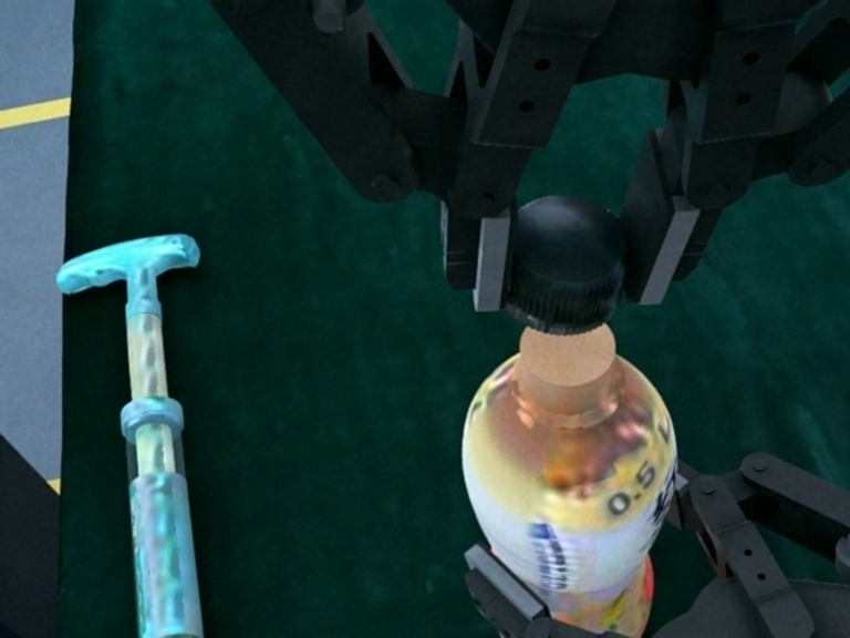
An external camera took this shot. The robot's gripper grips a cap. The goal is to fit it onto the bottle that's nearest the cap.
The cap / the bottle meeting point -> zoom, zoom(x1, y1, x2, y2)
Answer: zoom(470, 230, 730, 490)
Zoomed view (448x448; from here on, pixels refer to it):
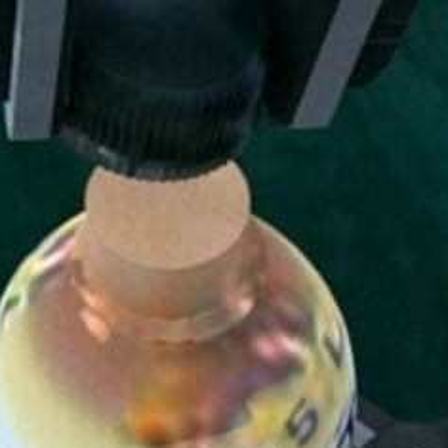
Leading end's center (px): (152, 96)
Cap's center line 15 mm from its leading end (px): (165, 22)
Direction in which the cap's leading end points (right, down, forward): [-0.01, 0.61, 0.79]

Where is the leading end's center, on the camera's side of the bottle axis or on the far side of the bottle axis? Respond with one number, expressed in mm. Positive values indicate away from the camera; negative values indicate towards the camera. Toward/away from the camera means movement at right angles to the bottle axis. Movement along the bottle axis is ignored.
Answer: -1.4

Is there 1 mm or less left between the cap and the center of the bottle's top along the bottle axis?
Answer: No
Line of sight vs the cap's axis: 41°

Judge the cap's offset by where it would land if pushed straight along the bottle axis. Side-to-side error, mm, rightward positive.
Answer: -1.9 mm

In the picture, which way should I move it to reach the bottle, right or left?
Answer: right
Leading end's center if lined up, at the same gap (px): (165, 88)

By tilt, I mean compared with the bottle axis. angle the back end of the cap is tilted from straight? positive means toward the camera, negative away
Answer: -2°

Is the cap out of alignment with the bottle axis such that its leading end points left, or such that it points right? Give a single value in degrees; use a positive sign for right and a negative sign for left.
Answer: -7

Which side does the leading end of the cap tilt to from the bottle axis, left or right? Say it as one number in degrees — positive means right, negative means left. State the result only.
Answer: -7
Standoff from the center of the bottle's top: 27.4 mm
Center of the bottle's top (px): (166, 199)
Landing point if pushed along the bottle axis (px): (154, 207)
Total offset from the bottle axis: 2.3 mm
